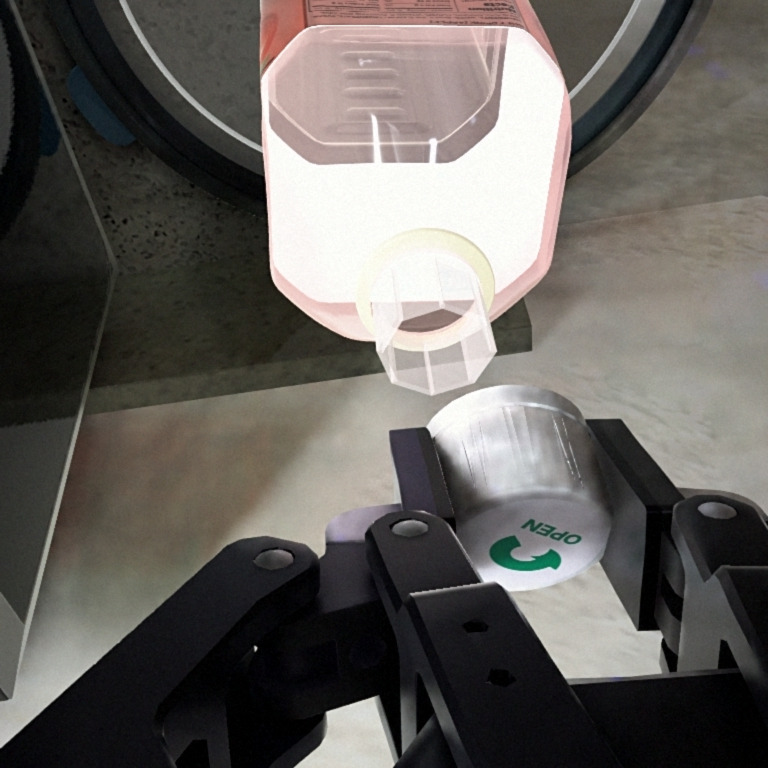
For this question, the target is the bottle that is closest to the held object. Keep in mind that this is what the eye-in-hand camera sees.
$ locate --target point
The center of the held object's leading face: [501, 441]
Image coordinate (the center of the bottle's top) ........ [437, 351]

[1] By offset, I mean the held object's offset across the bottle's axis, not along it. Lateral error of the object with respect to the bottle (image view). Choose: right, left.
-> Right
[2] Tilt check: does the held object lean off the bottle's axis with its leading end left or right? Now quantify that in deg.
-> right, 1°
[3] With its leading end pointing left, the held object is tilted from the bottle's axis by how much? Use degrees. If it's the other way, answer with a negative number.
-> -1
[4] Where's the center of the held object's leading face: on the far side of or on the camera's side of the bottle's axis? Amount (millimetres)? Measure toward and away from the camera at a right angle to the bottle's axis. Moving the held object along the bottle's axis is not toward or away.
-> camera's side, 1 mm
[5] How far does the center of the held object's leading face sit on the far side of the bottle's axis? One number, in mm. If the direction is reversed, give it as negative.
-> -1
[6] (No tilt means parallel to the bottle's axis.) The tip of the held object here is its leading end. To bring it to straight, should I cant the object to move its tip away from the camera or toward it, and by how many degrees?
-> Tip away from the camera, 3°
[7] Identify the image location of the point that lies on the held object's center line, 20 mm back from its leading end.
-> [519, 531]
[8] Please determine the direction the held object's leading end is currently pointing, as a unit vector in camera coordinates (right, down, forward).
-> [-0.07, -0.71, 0.70]
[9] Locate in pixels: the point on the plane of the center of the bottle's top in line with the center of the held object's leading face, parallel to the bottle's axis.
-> [478, 339]
